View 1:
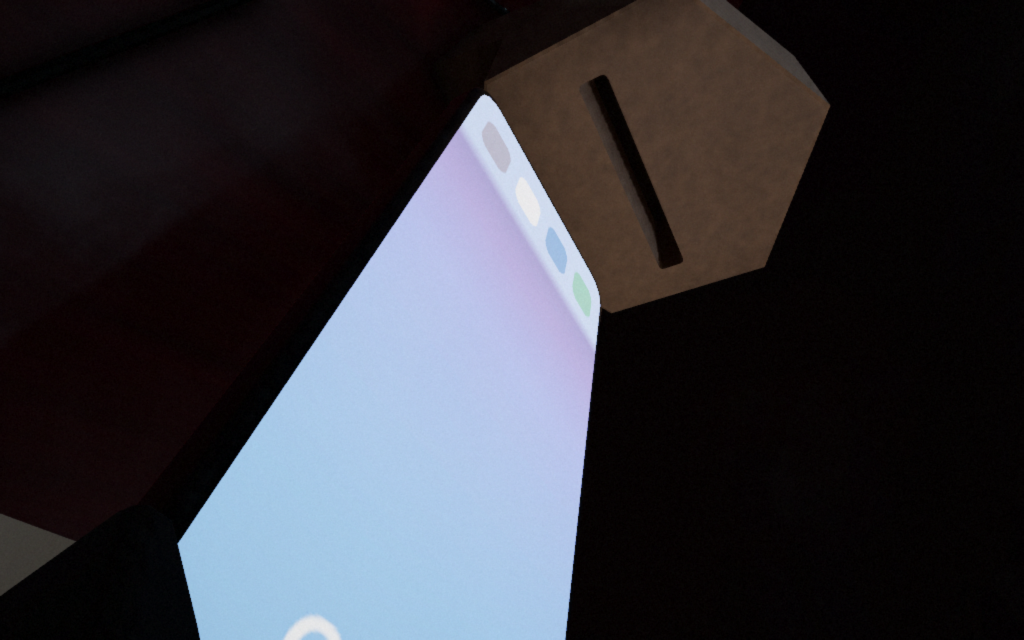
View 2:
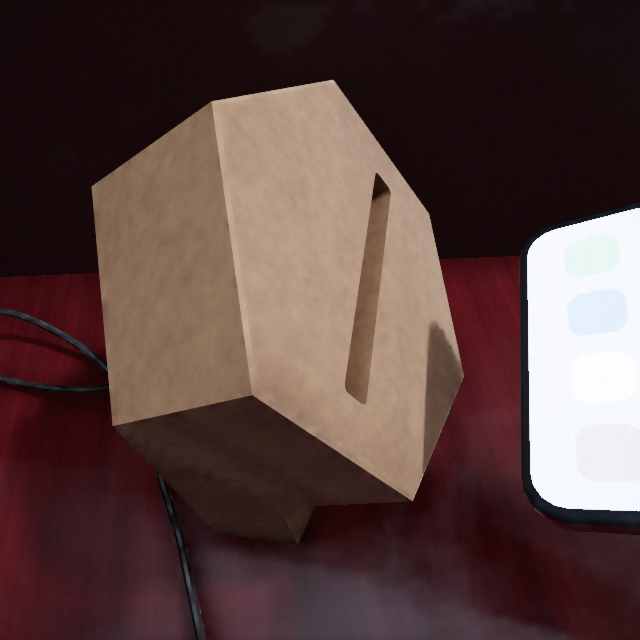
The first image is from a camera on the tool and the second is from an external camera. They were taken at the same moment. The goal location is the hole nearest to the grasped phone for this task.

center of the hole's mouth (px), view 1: [636, 183]
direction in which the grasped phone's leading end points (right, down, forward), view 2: [-0.79, 0.17, 0.58]
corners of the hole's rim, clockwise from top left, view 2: [375, 170], [391, 190], [365, 407], [343, 389]
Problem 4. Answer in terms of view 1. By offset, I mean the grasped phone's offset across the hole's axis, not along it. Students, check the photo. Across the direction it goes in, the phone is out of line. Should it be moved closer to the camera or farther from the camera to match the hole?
Farther
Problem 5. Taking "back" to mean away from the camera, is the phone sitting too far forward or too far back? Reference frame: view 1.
too far forward
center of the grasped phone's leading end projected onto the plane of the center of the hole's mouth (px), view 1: [547, 153]
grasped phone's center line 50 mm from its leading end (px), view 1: [506, 306]
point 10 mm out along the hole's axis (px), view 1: [637, 198]
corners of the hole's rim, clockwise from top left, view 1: [577, 86], [605, 72], [684, 262], [660, 269]
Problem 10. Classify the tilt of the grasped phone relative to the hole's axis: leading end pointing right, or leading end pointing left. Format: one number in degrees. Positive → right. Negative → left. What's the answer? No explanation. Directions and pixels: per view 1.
+3.1
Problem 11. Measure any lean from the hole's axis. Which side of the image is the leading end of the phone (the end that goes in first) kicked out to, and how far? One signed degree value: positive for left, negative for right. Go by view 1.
-3.1°
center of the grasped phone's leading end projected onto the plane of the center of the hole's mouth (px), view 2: [407, 384]
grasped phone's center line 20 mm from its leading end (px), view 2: [616, 350]
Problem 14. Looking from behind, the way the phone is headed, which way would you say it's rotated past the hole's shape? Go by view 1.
Counterclockwise.
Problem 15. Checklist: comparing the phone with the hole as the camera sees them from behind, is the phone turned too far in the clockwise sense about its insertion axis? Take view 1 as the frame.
No
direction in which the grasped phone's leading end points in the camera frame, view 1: [0.18, -0.63, 0.75]
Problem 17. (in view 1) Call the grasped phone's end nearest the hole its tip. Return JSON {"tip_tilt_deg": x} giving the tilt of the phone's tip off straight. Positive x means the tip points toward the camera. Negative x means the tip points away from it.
{"tip_tilt_deg": -2.6}
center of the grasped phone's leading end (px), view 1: [538, 202]
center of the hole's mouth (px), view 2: [371, 273]
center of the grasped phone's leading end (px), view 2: [523, 361]
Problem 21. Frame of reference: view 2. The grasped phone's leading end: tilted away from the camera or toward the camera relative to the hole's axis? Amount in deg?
away, 1.1°
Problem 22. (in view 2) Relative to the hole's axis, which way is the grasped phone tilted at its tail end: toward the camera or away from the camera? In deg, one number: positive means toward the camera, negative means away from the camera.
+1.1
